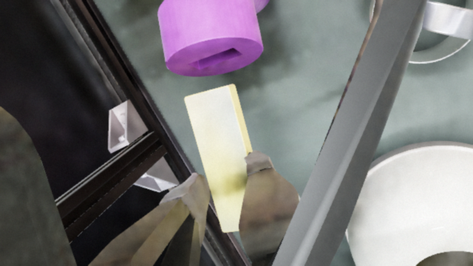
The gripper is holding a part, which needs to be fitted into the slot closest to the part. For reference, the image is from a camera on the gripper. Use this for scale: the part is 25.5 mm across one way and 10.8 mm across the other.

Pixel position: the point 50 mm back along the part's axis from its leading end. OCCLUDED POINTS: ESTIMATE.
(234, 180)

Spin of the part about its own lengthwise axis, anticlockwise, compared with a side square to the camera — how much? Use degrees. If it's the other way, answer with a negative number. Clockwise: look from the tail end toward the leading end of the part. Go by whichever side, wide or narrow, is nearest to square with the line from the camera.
22

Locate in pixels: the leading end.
(209, 90)

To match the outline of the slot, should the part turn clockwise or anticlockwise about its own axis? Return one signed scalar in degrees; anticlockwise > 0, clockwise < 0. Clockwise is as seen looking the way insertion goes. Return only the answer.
3

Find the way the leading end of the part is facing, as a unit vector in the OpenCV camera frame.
[-0.26, -0.96, -0.14]

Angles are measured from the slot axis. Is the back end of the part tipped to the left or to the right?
right

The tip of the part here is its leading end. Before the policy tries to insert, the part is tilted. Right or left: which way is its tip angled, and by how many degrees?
Left, 5 degrees

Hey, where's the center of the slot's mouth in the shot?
(215, 59)

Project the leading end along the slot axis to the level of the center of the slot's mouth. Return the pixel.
(203, 59)

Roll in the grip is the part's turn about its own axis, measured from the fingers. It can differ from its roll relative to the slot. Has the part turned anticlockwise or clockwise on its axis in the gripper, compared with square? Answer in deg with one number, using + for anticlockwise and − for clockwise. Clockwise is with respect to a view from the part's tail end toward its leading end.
6

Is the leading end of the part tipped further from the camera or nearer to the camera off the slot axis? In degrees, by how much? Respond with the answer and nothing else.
Nearer, 17 deg

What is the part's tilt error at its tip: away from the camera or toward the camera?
The tip is off by 17° toward the camera.
